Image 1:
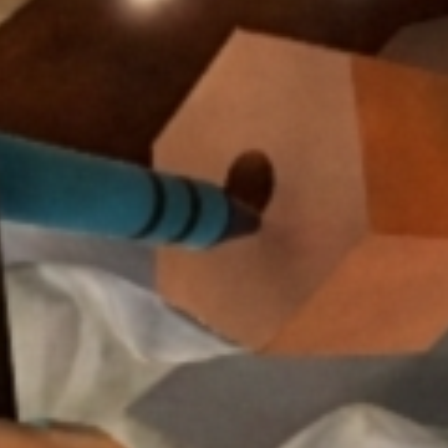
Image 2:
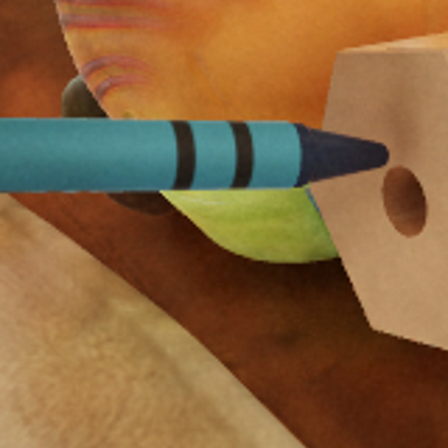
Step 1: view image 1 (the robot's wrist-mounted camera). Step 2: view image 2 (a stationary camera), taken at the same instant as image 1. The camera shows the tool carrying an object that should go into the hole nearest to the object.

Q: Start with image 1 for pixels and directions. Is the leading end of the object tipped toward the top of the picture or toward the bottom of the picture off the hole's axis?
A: down

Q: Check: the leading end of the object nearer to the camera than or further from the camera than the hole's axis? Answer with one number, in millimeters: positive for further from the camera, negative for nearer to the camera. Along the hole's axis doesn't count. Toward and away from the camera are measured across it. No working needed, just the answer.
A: -4.3

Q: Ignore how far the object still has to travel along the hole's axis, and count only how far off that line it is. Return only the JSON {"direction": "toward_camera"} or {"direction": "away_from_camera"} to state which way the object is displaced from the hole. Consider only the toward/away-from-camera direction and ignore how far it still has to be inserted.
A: {"direction": "toward_camera"}

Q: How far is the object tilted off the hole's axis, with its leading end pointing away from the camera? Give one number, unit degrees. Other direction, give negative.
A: 15.1
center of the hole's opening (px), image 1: [249, 185]
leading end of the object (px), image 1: [254, 223]
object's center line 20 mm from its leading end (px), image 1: [160, 207]
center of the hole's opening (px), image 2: [404, 201]
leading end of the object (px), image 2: [386, 155]
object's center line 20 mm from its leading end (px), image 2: [224, 155]
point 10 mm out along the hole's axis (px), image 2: [337, 219]
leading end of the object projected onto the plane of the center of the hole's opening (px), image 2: [401, 151]
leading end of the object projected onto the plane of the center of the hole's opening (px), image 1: [266, 224]

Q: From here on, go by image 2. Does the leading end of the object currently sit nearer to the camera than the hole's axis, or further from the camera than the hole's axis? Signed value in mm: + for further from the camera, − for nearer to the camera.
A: -1.9

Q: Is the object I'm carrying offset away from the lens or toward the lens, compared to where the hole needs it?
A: It's offset toward the lens.
